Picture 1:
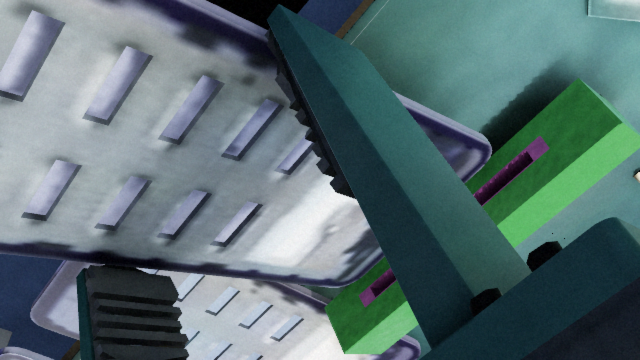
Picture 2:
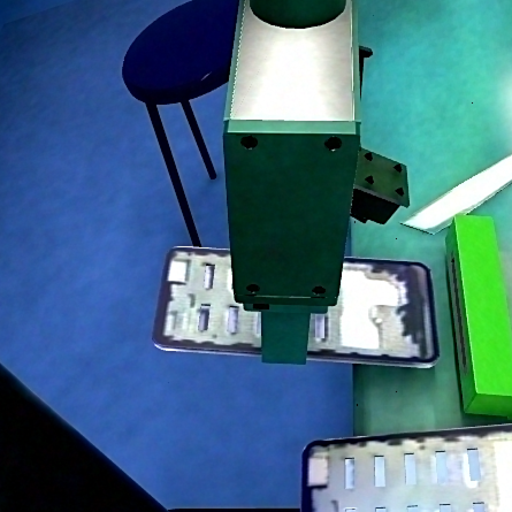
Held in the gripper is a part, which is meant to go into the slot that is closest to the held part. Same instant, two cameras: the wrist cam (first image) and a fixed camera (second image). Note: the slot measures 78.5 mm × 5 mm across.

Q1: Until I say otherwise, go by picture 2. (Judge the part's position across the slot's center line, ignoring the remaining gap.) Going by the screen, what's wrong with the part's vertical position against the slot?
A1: It's low
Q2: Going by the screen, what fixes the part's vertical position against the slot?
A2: Bring it higher
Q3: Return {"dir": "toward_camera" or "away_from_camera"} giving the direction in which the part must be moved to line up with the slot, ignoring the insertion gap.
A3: {"dir": "toward_camera"}
